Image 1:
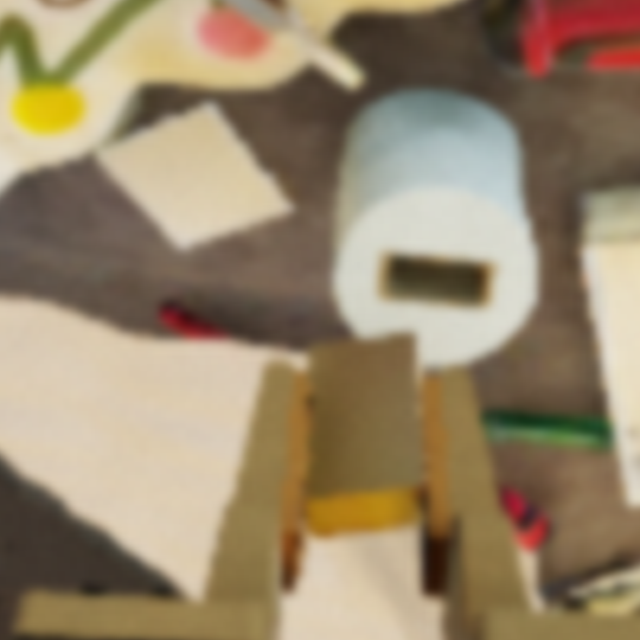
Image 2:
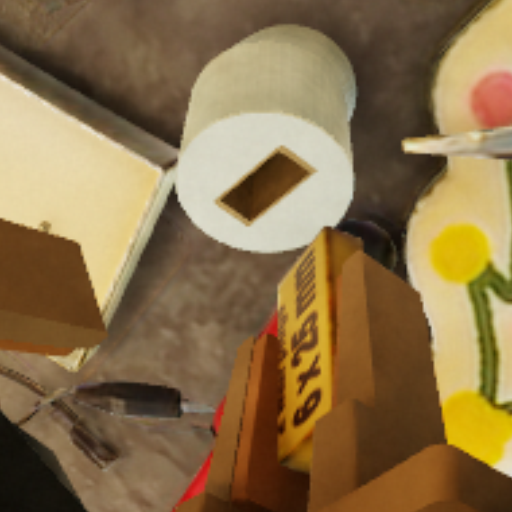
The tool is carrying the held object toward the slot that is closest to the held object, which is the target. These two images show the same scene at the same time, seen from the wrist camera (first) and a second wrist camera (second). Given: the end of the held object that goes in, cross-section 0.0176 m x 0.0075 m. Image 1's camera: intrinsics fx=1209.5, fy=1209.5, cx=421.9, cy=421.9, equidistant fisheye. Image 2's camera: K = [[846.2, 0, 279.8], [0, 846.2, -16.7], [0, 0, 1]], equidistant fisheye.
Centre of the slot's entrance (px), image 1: (436, 281)
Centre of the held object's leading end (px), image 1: (366, 356)
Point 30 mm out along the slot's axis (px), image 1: (444, 365)
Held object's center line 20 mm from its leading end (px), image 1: (367, 426)
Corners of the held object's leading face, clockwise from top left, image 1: (309, 344), (416, 330), (421, 368), (317, 381)
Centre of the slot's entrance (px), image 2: (264, 186)
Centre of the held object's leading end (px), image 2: (318, 259)
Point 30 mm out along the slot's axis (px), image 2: (259, 281)
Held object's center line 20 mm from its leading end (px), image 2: (319, 341)
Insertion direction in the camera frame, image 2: [0.02, -0.40, 0.92]
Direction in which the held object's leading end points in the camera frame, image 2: [0.02, -0.40, 0.91]
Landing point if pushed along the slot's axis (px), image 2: (315, 155)
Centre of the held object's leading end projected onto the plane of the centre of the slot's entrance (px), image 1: (366, 264)

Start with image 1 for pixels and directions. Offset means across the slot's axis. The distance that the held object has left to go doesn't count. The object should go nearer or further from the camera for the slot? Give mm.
Further, 4 mm.

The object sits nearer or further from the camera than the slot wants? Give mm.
Nearer, 4 mm.

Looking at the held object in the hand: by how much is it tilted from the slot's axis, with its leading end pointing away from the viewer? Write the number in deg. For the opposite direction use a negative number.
0

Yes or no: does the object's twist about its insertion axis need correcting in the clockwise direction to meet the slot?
Yes

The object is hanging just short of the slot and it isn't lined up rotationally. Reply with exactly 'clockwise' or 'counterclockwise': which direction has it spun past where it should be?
counterclockwise

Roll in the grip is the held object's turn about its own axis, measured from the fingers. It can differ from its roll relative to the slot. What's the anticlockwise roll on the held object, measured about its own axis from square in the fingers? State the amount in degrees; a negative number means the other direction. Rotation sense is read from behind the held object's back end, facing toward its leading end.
11
